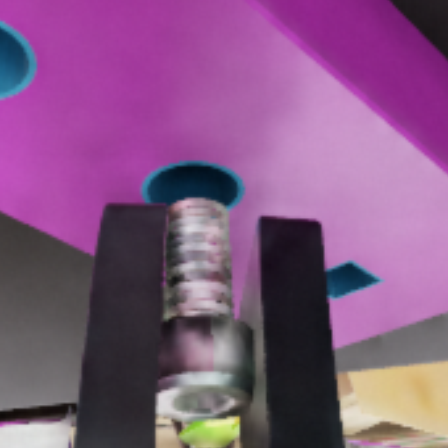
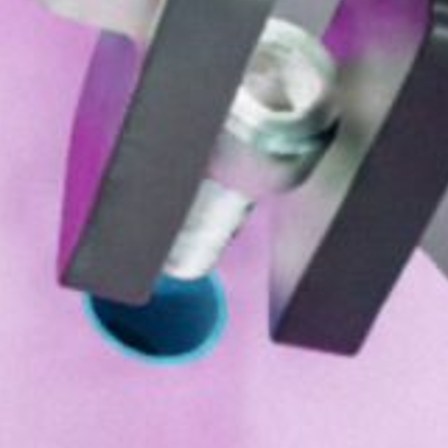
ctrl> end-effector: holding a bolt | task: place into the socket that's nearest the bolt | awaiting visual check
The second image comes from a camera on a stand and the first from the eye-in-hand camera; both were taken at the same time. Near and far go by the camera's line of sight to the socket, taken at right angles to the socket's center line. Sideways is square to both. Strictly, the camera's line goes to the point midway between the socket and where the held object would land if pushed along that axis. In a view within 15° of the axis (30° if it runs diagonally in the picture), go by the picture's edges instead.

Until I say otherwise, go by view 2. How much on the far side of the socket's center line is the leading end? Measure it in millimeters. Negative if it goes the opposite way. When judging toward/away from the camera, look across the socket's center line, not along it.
3

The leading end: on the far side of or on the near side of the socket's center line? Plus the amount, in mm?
3 mm to the far side

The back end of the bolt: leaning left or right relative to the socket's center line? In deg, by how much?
1° right

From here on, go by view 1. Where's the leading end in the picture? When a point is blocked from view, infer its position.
(196, 216)

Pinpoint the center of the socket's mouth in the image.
(192, 191)

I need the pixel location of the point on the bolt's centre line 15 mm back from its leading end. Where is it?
(199, 329)

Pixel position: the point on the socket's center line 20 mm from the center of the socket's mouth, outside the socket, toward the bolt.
(194, 336)

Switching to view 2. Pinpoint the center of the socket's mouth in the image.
(153, 297)

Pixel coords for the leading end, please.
(178, 237)

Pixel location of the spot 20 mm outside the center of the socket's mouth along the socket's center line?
(230, 169)

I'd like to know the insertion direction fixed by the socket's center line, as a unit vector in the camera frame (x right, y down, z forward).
[-0.29, 0.55, 0.78]

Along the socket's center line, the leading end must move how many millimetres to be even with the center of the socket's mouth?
5 mm

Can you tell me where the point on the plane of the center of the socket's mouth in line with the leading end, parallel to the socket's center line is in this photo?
(158, 271)

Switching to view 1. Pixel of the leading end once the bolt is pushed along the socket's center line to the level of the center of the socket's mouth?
(195, 179)
